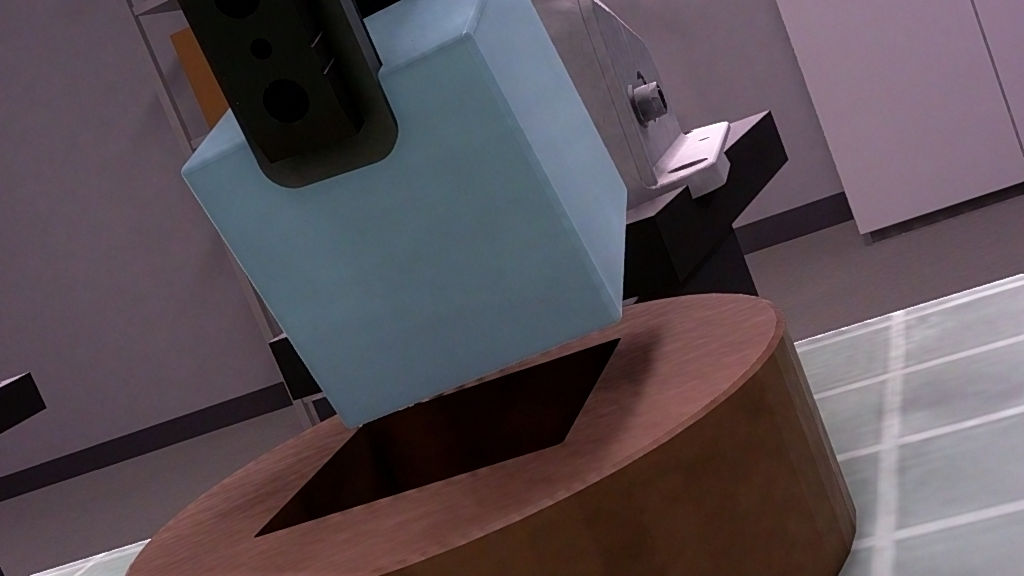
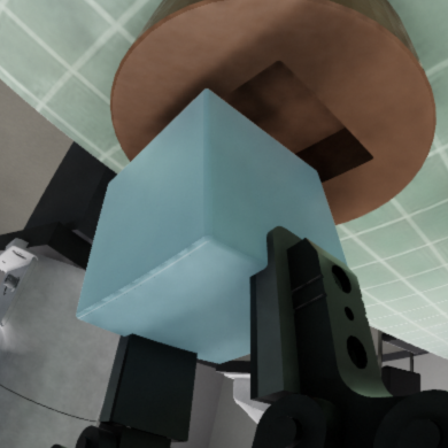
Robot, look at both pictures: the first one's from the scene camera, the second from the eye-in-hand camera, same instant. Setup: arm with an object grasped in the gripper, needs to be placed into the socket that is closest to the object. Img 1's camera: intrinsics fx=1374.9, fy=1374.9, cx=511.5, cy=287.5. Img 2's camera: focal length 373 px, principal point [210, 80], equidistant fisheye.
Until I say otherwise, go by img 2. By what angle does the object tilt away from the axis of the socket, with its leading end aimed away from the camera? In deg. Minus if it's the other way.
10

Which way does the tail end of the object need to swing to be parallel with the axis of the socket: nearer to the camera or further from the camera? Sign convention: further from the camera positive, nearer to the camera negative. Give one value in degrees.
10

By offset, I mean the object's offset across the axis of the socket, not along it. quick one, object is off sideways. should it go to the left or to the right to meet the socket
to the right

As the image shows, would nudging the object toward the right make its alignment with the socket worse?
No

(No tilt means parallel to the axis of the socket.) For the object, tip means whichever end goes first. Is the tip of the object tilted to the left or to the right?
The tip is tilted to the left.

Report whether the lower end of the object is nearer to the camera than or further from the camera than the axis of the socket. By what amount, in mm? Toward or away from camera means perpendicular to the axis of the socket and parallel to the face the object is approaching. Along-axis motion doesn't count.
Further, 1.7 mm

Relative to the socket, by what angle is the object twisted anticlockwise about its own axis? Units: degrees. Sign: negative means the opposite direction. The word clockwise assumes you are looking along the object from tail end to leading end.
2
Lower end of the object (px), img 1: [497, 304]
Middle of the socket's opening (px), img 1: [450, 430]
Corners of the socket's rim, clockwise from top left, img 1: [366, 420], [622, 336], [562, 443], [251, 539]
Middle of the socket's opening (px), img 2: [269, 149]
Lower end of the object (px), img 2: [212, 179]
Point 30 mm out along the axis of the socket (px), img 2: [260, 221]
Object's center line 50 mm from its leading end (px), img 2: [215, 317]
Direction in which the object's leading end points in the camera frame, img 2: [-0.01, -0.48, 0.88]
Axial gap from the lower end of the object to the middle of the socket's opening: 16.1 mm
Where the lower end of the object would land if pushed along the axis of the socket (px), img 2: [220, 144]
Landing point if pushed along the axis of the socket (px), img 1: [530, 386]
